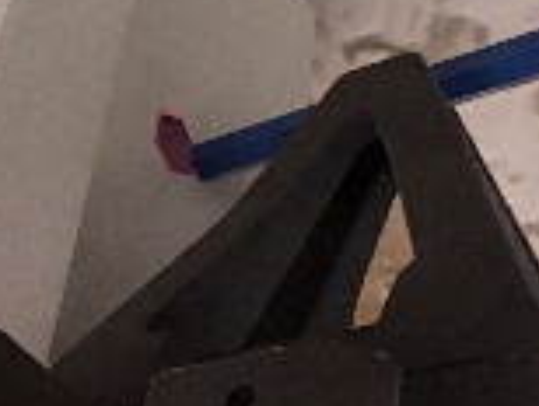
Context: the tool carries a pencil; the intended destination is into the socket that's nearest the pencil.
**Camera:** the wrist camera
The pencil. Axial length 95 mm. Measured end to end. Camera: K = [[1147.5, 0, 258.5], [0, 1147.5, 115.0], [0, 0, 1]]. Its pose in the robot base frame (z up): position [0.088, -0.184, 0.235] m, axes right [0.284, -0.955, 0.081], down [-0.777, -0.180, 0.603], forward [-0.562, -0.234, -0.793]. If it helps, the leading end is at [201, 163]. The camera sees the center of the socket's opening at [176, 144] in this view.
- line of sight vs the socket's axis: 58.7°
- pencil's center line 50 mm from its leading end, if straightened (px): [471, 76]
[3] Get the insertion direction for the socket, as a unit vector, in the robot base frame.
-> [-0.72, 0.65, -0.25]
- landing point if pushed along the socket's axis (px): [193, 166]
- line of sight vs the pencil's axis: 59.1°
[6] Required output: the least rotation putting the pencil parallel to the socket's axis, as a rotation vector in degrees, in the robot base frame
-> [0, 0, 0]
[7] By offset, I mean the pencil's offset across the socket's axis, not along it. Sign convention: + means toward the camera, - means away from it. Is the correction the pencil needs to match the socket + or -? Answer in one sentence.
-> The correction is +.
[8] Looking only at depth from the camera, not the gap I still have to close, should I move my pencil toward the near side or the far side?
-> Toward the near side.
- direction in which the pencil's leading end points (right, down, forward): [-0.84, 0.28, 0.46]
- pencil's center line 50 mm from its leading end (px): [471, 76]
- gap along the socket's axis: 1.8 mm
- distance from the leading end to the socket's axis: 5.4 mm
